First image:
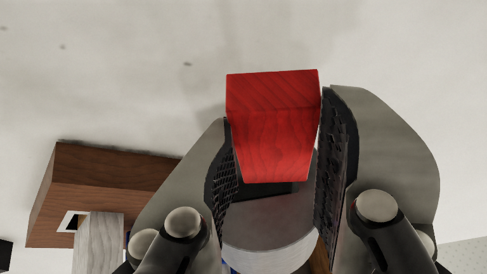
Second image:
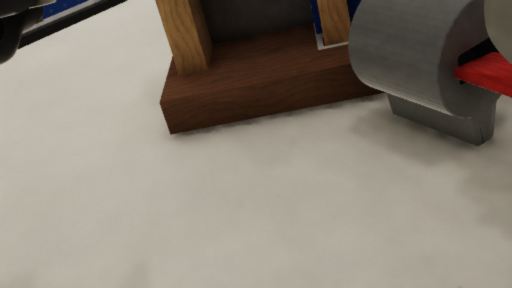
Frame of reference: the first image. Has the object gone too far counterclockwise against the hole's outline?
No
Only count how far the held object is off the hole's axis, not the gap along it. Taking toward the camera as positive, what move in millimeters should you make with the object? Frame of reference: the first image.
1.4 mm
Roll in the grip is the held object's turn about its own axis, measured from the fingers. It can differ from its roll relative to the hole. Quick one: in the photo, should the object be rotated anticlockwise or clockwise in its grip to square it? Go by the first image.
It should be rotated clockwise in its grip.
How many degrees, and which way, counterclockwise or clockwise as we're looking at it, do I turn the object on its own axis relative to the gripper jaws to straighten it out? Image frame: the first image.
1.6 degrees clockwise
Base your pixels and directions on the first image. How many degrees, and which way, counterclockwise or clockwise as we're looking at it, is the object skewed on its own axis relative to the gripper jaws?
1.6 degrees counterclockwise
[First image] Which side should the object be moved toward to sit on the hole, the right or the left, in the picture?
left
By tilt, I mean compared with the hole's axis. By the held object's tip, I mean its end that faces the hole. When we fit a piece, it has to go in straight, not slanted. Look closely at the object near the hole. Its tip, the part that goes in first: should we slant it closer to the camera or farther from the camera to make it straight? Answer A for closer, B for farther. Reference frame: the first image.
A
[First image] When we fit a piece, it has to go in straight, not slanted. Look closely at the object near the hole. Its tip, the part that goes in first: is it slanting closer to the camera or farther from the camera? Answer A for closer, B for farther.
B
